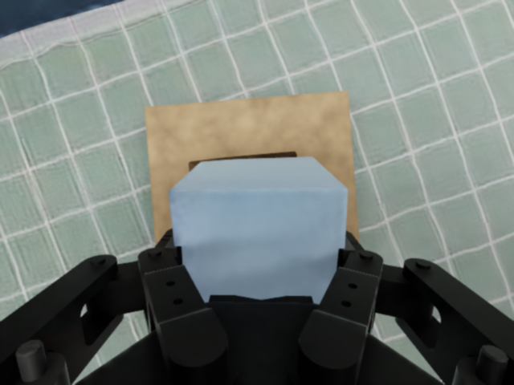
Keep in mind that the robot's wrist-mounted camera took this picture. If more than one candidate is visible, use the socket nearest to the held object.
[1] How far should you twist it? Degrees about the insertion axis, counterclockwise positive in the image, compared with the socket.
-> +3

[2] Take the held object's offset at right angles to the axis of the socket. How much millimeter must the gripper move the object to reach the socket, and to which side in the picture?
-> 7.5 mm to the left

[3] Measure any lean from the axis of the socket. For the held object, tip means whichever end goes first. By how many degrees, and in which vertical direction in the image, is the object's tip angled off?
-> 15° up

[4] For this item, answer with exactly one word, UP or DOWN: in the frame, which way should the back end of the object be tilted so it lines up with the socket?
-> UP

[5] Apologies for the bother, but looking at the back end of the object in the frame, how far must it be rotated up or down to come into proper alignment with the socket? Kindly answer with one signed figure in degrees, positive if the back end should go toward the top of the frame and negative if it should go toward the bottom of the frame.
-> +15°
